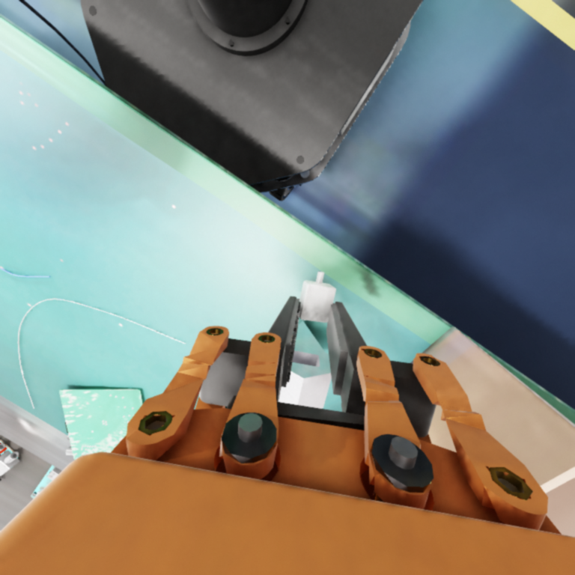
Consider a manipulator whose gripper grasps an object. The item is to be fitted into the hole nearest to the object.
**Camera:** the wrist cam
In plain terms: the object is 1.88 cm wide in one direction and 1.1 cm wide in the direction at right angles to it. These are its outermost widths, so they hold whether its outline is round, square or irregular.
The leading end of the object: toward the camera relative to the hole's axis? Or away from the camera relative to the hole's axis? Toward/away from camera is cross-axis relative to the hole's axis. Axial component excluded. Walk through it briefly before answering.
Leading end at [311, 318], hole at [303, 357]
Gap along the axis ≈ 27.6 mm
Pushed straight in, it lands at [303, 355]
Its miss has a component of 2.5 px away from the camera
Scale that way ≈ 0.82 px/mm
Offset = 2.5 / 0.82 = 3.0 mm
Final answer: Away

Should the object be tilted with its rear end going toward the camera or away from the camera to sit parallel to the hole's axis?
Toward

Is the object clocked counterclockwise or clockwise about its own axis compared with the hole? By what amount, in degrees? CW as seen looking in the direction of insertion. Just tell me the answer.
13 degrees counterclockwise

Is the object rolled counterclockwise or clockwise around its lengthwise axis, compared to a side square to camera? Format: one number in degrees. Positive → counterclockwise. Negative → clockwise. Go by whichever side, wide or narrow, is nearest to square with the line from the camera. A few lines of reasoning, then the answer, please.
Across its leading end, its midline runs from [297, 316] to [325, 320]
Square to the camera, that would run from [297, 314] to [326, 322]
So it's rolled about 20° counterclockwise
Final answer: 20

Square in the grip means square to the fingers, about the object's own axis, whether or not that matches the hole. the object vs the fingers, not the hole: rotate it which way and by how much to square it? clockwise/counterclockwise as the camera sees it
clockwise, 16°

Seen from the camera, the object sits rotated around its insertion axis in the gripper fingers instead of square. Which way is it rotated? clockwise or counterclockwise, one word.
counterclockwise

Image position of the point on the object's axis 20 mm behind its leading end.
[318, 288]

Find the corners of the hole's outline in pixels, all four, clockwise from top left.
[287, 349], [318, 355], [320, 367], [286, 361]

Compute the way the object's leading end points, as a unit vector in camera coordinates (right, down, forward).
[-0.20, 0.96, 0.22]
